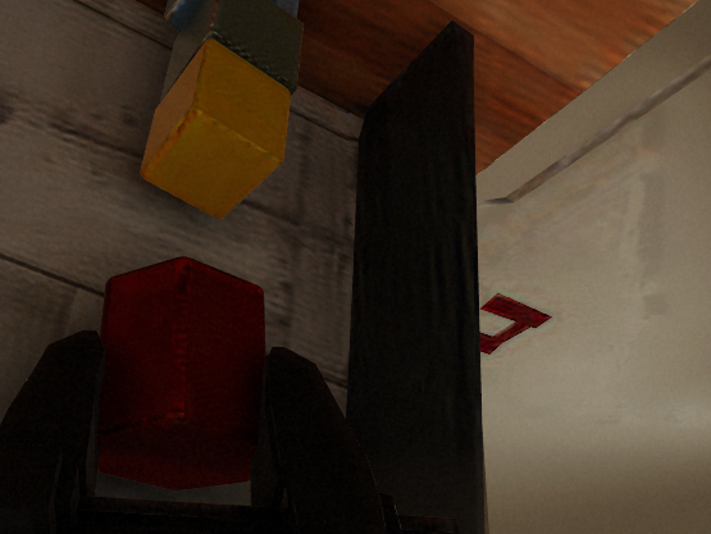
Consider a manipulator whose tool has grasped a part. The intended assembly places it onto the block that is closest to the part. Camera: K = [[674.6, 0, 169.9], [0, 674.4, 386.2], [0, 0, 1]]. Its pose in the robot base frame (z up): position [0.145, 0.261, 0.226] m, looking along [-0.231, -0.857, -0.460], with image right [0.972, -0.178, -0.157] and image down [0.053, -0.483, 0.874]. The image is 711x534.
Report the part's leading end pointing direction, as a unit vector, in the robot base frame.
[-0.11, 0.01, -0.99]

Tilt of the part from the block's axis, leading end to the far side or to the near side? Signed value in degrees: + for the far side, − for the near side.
1

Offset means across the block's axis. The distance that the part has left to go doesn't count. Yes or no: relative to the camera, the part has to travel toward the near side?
Yes

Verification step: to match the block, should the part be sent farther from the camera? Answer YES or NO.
NO

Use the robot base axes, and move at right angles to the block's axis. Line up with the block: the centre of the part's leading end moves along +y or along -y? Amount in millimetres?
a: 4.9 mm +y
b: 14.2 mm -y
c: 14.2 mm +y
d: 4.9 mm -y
a

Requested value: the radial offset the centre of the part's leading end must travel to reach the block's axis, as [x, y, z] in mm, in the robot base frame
[1.5, 4.9, 0.0]

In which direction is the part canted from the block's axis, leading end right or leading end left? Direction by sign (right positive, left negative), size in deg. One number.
-6

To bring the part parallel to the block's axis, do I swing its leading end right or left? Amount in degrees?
right, 6°

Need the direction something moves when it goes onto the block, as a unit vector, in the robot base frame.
[0.00, 0.00, -1.00]

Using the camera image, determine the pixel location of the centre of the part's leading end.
(183, 308)

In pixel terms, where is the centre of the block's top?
(208, 171)

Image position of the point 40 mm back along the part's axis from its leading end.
(176, 457)

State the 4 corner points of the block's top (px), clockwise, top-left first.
(192, 109), (282, 164), (221, 222), (138, 178)

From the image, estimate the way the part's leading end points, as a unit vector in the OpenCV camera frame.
[0.04, -0.88, 0.47]

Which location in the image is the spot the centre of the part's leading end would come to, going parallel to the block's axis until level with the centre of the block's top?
(205, 184)

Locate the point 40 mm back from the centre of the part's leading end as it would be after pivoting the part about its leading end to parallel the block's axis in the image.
(156, 455)
